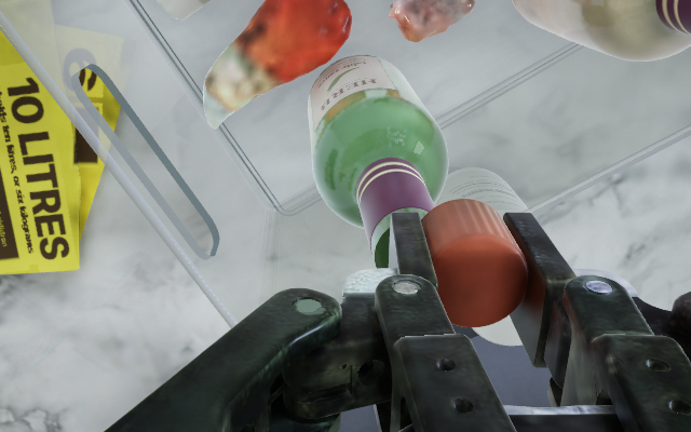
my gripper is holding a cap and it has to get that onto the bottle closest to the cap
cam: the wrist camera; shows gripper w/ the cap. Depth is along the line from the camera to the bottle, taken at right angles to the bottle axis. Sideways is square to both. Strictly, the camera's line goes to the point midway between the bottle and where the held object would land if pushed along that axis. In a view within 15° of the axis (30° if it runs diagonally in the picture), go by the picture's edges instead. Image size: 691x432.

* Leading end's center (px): (460, 242)
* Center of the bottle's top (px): (412, 254)
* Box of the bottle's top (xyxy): [374, 219, 451, 288]
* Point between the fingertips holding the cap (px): (456, 248)
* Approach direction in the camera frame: [-0.06, -0.39, 0.92]
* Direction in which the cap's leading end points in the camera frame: [-0.01, -0.39, 0.92]
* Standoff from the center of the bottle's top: 8.2 mm
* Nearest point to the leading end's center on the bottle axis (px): (417, 269)
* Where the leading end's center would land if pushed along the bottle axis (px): (453, 229)
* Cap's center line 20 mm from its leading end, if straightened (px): (480, 281)
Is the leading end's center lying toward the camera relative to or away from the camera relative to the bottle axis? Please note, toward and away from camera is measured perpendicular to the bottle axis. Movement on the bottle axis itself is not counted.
Toward
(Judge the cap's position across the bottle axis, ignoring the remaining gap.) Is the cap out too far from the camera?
No
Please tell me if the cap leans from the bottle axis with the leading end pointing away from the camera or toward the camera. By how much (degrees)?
Away, 2°
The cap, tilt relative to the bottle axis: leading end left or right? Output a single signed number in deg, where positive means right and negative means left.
3
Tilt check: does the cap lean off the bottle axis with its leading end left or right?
Right
